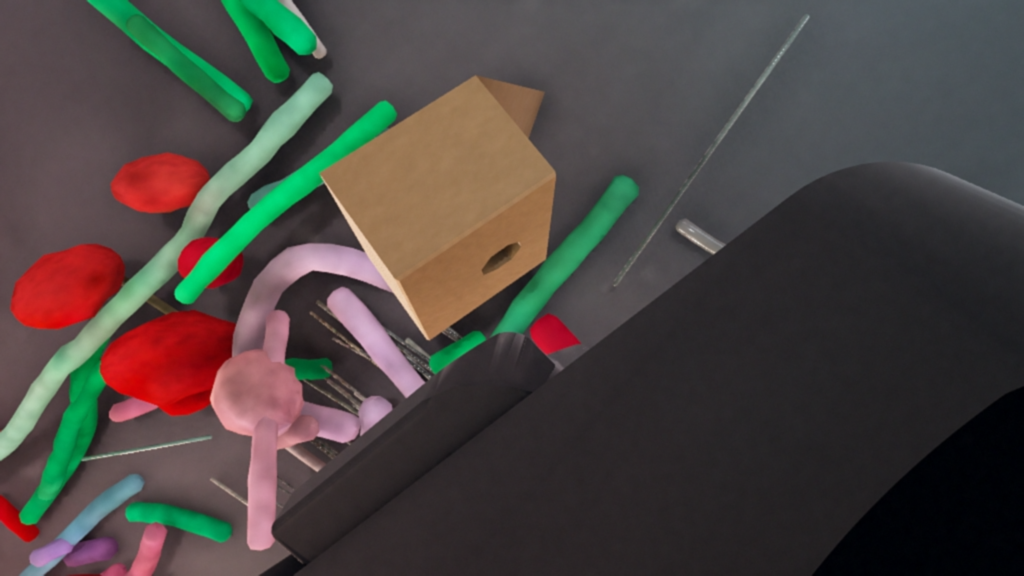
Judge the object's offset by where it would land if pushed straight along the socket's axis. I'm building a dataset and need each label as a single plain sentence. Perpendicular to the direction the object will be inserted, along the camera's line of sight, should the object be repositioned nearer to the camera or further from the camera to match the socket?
It should be repositioned further from the camera.
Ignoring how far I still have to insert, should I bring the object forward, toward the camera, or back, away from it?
I should bring it back.
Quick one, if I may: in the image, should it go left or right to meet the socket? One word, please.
right
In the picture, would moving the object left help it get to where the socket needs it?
No
